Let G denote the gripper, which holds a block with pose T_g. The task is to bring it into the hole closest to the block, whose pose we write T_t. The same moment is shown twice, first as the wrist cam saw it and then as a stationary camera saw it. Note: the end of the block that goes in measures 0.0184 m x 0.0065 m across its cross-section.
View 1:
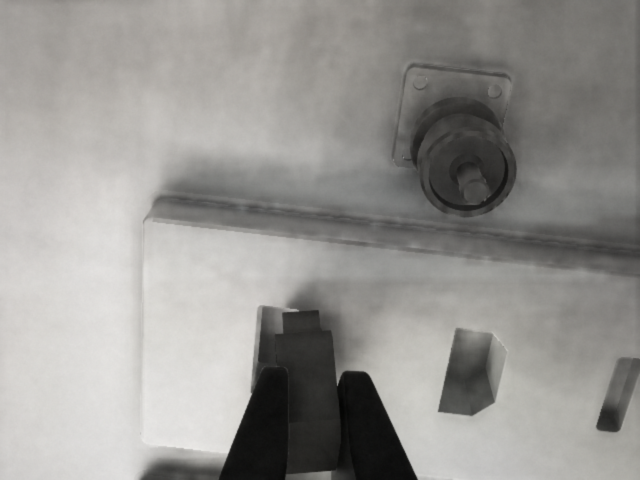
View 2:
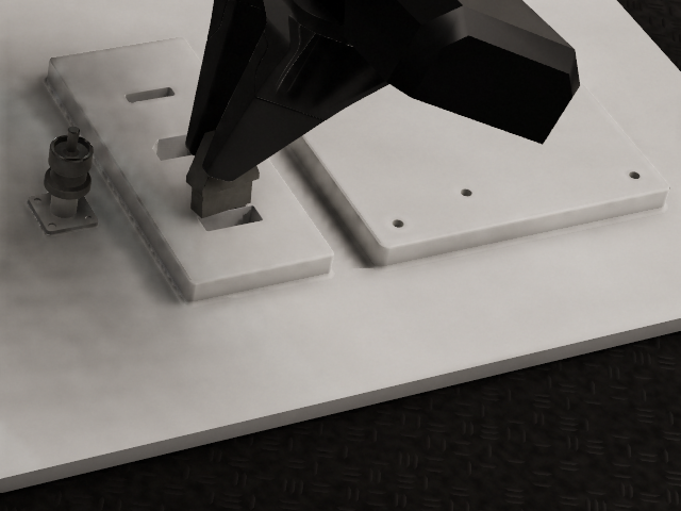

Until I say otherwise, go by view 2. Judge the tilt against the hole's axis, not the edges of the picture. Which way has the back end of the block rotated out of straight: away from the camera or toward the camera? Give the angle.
Away from the camera, 5°

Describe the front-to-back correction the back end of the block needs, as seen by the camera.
Leaning toward the camera

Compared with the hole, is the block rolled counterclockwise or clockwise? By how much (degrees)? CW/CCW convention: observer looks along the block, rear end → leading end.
8 deg counterclockwise

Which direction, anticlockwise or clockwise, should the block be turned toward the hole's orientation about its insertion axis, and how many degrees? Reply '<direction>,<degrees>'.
clockwise,8

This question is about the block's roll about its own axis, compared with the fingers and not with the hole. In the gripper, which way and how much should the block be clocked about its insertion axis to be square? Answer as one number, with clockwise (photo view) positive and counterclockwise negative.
9°

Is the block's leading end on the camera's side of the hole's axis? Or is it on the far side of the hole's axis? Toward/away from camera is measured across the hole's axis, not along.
Far side

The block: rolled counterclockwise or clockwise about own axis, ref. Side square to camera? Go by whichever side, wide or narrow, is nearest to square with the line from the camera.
Counterclockwise

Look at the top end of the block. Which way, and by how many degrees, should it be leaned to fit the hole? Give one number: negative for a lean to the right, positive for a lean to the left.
-5°

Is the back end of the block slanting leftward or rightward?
It slants leftward.
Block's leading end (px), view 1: (302, 355)
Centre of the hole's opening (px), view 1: (274, 353)
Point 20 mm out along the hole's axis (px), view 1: (262, 421)
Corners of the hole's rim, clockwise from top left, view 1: (258, 305), (300, 310), (290, 398), (250, 394)
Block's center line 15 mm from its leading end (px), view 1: (307, 404)
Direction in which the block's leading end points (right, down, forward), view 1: [-0.08, -0.41, 0.91]
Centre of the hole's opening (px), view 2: (230, 218)
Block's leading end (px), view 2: (220, 205)
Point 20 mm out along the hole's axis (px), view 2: (238, 168)
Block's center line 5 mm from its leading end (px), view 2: (221, 192)
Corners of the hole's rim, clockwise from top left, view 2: (196, 215), (253, 205), (263, 220), (206, 231)
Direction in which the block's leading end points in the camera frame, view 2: [-0.09, 0.82, 0.57]
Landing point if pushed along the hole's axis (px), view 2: (220, 208)
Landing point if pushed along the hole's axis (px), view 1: (303, 351)

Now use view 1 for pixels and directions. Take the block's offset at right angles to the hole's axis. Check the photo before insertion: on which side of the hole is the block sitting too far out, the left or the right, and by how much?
The right, 5 mm

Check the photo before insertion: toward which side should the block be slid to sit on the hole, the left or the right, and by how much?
The left, 5 mm
